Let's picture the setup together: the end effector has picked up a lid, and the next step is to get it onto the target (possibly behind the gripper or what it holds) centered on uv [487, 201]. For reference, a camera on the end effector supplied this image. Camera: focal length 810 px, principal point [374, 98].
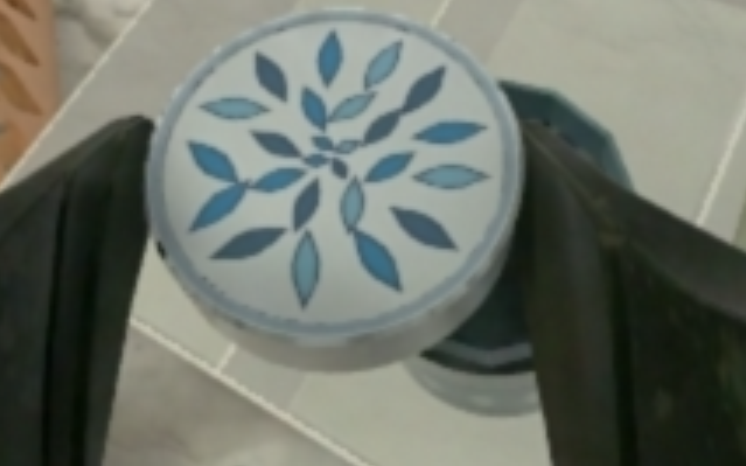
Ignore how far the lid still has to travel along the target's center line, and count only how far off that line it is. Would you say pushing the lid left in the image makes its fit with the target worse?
Yes
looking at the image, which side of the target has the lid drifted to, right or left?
left
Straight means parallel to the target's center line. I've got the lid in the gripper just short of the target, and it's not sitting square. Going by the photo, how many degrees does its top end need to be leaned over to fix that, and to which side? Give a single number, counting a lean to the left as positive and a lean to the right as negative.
6°
